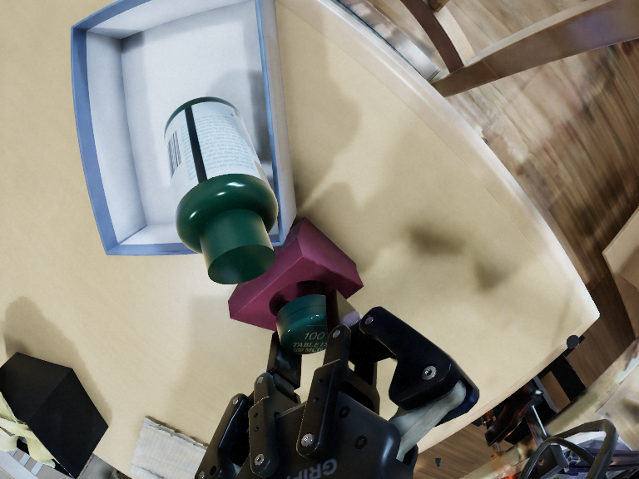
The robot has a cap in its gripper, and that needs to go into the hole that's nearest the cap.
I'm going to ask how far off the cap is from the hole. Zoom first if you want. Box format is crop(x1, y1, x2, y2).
crop(230, 270, 340, 380)
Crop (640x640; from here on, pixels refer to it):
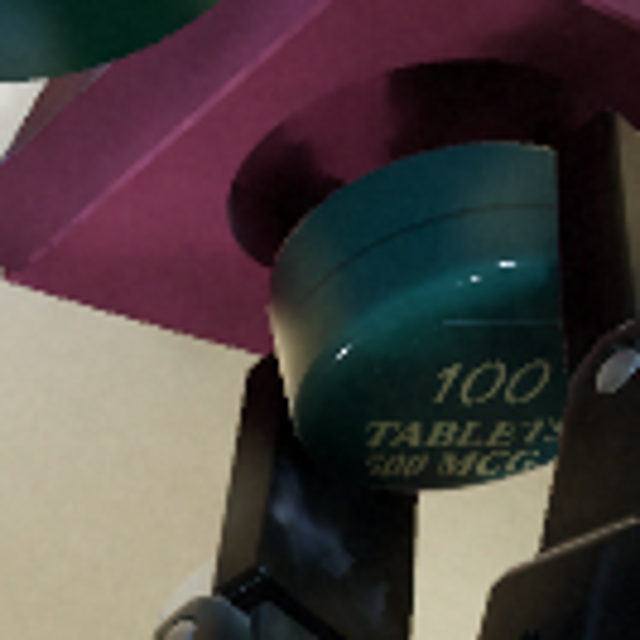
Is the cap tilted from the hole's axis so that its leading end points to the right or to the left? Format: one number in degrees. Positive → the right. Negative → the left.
-1
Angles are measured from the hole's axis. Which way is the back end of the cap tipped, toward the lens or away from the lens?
Toward the lens
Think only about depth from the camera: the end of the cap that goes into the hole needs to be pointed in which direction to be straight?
Toward the camera
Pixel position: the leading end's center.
(444, 261)
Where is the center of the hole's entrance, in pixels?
(413, 181)
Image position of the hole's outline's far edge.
(441, 273)
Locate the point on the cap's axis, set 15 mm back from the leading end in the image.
(481, 373)
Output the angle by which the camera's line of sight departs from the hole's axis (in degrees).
57°
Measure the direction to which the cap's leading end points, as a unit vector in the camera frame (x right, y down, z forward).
[-0.28, -0.62, 0.74]
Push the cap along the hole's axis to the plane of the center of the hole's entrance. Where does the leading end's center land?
(419, 178)
